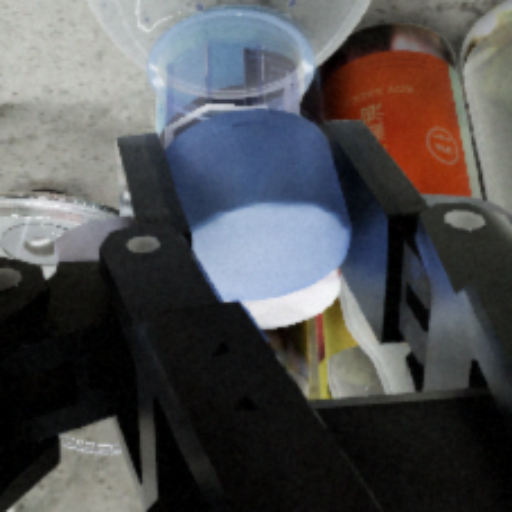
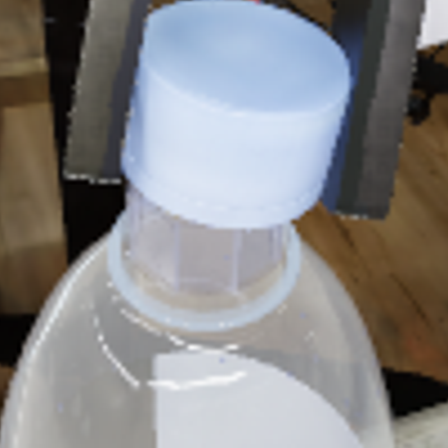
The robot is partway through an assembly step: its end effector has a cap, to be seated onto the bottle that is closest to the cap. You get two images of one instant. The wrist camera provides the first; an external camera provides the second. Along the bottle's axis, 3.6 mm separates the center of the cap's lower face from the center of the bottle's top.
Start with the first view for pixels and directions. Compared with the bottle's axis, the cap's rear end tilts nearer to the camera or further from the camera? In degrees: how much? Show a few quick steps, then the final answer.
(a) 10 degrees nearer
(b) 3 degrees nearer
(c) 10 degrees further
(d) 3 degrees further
If it were straight, the cap would be seen about 55° from end-on
It's seen about 52° from end-on
Its rear end leans 55 - 52 = 3° nearer to the camera, so its leading end points further from the camera
Answer: b

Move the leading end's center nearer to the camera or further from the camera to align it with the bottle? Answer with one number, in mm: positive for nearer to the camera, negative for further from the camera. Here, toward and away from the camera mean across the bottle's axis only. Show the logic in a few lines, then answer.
The first view: leading end at (242, 167), bottle at (230, 146)
The second view: leading end at (222, 158), bottle at (207, 170)
Let g be the gap along the axis, d the offset away from the first view's camera, and s the offset to the right in the first view
s ≈ 1.9 mm
In the first view it looks 3.7 mm out along the axis: 0.81 g + 0.59 d = 3.7
In the second view it looks 1.8 mm out along the axis: 0.73 g - 0.68 d + 0.07 s = 1.8
Solving: g = 3.6 mm, d = 1.4 mm
Answer: 1.4

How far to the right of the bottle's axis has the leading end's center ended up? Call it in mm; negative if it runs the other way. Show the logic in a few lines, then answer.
Leading end at (242, 167), bottle at (230, 146)
Gap along the axis ≈ 3.6 mm
Pushed straight on, it lands at (242, 150)
Its miss has a component of 11.1 px to the right
Scale that way ≈ 5.8 px/mm
Offset = 11.1 / 5.8 = 1.9 mm
Answer: 1.9

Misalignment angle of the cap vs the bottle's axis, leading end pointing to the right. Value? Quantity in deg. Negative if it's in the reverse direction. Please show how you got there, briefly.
Leading end at (242, 167)
10 mm back along its center line: (252, 213)
If it were straight, that would be at (243, 216)
The difference has a component of 8.9 px to the right
At about 6.09 px/mm, that's 8.9 / 6.09 = 1.5 mm
Its rear end leans asin(1.5 / 10) = 9° that way, so its leading end points to the left
Answer: -9
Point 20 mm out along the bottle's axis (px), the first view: (232, 245)
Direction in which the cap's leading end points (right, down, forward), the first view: [-0.06, -0.76, 0.65]
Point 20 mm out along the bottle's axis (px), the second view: (211, 61)
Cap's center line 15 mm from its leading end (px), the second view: (241, 72)
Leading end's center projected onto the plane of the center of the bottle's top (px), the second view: (221, 176)
